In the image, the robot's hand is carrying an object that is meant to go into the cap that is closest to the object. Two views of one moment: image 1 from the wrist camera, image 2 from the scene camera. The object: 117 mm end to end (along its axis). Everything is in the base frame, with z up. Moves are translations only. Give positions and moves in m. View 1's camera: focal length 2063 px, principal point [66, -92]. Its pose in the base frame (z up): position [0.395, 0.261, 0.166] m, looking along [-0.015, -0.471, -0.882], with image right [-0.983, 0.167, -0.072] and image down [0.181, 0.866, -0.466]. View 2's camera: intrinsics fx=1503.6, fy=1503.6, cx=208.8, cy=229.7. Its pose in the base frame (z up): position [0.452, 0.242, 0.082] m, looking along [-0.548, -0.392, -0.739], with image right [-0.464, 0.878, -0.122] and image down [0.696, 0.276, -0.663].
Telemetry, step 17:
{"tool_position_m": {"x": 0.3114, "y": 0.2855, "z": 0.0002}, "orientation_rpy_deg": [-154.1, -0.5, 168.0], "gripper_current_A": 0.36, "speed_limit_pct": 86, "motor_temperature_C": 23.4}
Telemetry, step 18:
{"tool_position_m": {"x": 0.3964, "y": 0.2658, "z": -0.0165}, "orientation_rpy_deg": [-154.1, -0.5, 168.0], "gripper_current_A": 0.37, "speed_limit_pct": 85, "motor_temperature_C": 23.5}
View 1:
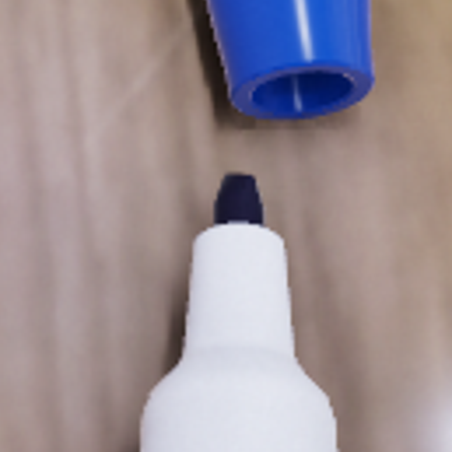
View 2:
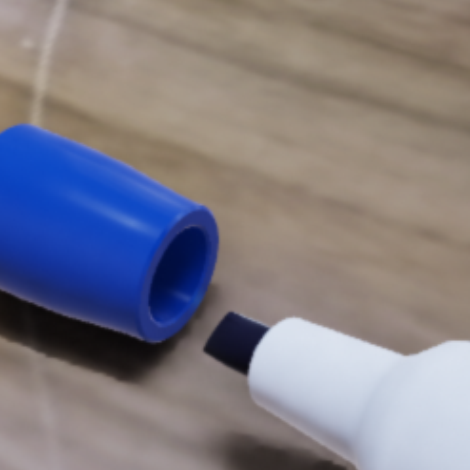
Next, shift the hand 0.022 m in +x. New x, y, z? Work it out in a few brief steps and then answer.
Now at {"x": 0.3964, "y": 0.2658, "z": -0.0165}
Move by {"x": 0.0220, "y": 0.0000, "z": 0.0000}
x: 0.3964 + 0.0220 = 0.4184
y: 0.2658 + 0.0000 = 0.2658
z: -0.0165 + 0.0000 = -0.0165
=> {"x": 0.4184, "y": 0.2658, "z": -0.0165}

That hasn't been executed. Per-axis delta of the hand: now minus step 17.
{"x": 0.0850, "y": -0.0197, "z": -0.0167}

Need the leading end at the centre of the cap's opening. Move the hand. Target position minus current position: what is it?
{"x": -0.0092, "y": -0.0086, "z": -0.0050}
